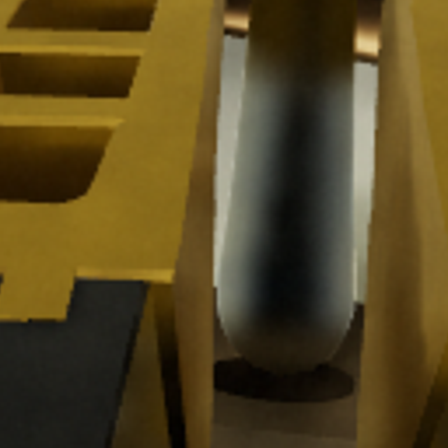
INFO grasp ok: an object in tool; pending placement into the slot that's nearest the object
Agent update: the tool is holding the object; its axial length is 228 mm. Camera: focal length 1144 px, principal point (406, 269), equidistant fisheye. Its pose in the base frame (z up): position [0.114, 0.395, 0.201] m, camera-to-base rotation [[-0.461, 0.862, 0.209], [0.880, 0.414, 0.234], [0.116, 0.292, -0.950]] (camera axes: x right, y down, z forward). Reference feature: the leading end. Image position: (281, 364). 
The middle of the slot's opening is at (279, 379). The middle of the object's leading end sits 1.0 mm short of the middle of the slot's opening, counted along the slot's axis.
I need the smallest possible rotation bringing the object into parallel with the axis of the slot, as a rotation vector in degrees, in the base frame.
[1, -2, 0]
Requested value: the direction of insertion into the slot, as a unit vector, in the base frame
[0.83, 0.35, -0.44]
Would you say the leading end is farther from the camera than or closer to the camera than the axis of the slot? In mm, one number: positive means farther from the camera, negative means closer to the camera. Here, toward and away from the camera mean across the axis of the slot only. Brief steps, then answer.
Leading end at (281, 364), slot at (279, 379)
Gap along the axis ≈ 1.0 mm
Pushed straight in, it lands at (281, 369)
Its miss has a component of 10.4 px farther from the camera
Scale that way ≈ 5.66 px/mm
Offset = 10.4 / 5.66 = 1.8 mm
Answer: 1.8
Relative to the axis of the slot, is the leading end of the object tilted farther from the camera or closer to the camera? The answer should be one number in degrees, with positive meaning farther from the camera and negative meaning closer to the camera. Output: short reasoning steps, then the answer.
Leading end at (281, 364)
30 mm back along its center line: (294, 191)
If it were straight, that would be at (294, 185)
The difference has a component of 6.2 px closer to the camera
At about 5.54 px/mm, that's 6.2 / 5.54 = 1.1 mm
Its rear end leans asin(1.1 / 30) = 2° that way, so its leading end points farther from the camera
Answer: 2
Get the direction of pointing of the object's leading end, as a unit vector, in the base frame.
[0.81, 0.35, -0.47]
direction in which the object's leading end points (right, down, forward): [-0.12, 0.71, 0.70]
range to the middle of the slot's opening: 15.0 cm
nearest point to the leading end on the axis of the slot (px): (280, 374)
